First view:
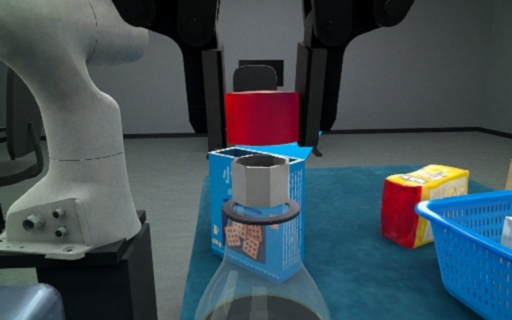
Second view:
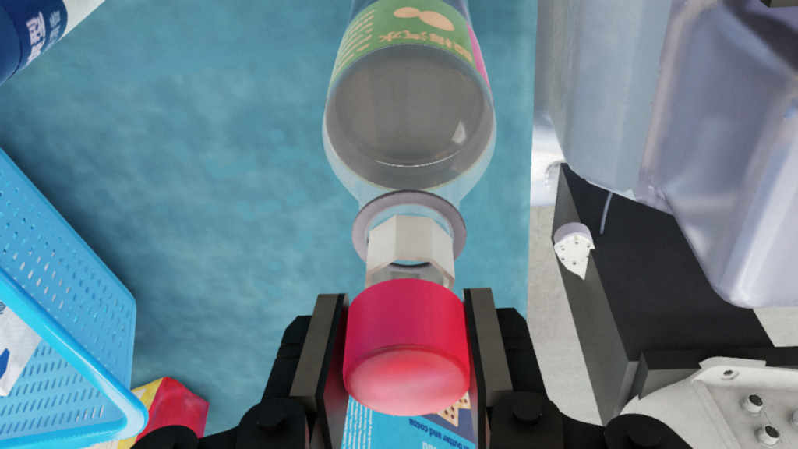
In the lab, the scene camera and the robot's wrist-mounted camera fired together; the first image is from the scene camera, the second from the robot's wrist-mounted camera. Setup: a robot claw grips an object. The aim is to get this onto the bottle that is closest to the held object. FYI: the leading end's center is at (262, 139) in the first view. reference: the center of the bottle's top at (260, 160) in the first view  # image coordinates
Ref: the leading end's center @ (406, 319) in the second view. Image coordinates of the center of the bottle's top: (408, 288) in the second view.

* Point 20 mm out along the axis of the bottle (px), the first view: (260, 111)
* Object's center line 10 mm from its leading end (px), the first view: (261, 115)
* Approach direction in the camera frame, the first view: [0.01, 0.97, 0.23]
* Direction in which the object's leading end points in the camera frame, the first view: [0.02, 0.98, 0.21]
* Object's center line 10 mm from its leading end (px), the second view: (407, 351)
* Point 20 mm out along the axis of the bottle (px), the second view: (408, 350)
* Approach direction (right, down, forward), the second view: [0.01, -0.65, 0.76]
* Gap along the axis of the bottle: 8.2 mm
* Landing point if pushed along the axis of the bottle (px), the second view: (406, 294)
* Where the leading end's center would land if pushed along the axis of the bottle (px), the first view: (262, 159)

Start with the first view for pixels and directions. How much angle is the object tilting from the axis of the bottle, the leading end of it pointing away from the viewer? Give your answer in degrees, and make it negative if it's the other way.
-1

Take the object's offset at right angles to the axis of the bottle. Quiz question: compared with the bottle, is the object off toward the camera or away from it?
Away from it

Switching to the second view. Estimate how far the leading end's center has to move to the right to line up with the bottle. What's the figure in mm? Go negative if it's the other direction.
0.6
